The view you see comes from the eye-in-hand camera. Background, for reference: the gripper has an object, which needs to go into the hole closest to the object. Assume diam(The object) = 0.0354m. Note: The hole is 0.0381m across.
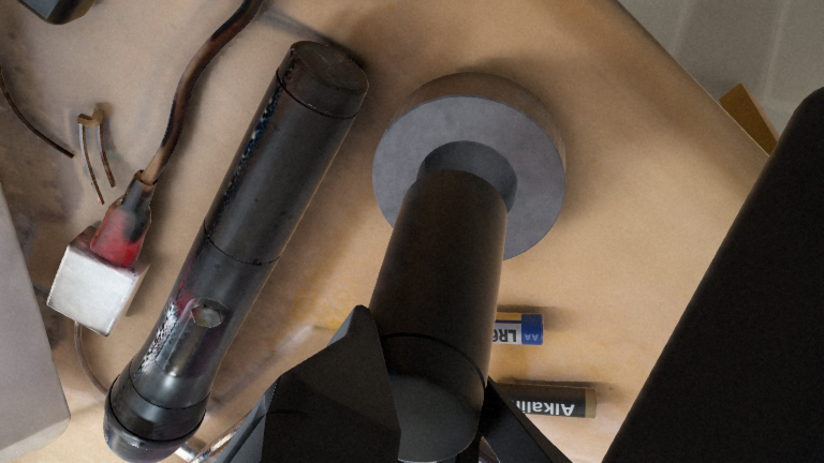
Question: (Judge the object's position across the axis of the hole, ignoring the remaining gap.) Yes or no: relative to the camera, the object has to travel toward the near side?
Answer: No

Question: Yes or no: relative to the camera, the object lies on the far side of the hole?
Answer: No

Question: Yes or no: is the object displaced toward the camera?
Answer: Yes

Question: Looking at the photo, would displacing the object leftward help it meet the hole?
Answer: No

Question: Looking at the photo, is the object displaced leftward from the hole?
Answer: Yes

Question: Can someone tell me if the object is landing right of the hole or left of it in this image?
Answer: It's landing left of it.
